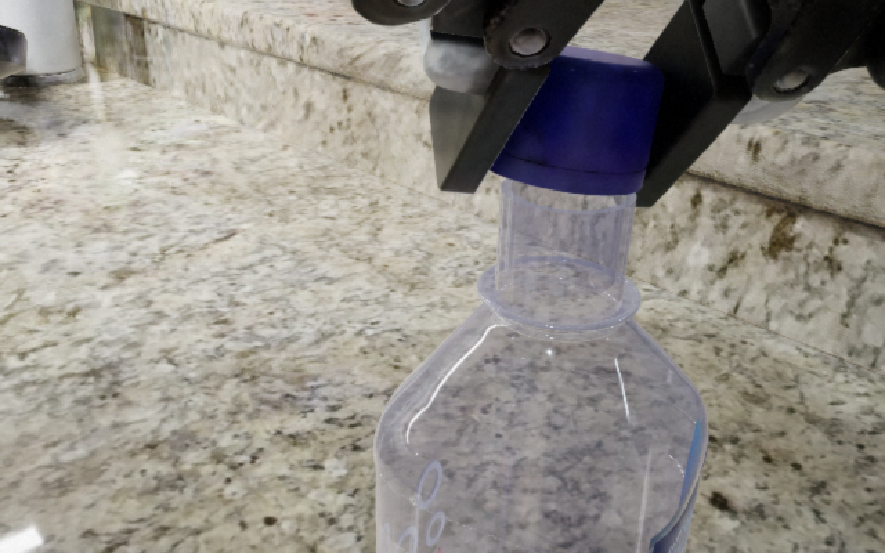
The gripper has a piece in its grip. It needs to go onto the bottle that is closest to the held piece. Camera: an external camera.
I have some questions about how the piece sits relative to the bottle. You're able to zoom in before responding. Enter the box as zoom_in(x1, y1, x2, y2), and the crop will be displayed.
zoom_in(400, 0, 690, 290)
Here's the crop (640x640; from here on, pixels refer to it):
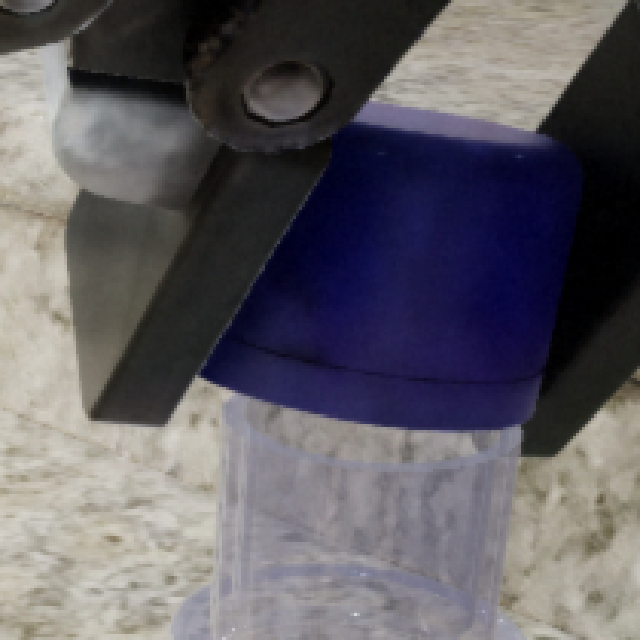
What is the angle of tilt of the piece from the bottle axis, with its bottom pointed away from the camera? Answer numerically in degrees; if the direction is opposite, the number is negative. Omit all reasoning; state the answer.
-5
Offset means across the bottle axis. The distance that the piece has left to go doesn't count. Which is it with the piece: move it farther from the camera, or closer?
Move it closer to the camera, 1.7 mm.
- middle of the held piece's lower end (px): [350, 379]
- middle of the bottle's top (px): [371, 418]
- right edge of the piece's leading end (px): [533, 411]
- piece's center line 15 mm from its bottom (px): [384, 202]
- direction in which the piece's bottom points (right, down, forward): [-0.14, 0.93, 0.35]
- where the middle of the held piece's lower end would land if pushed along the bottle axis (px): [347, 410]
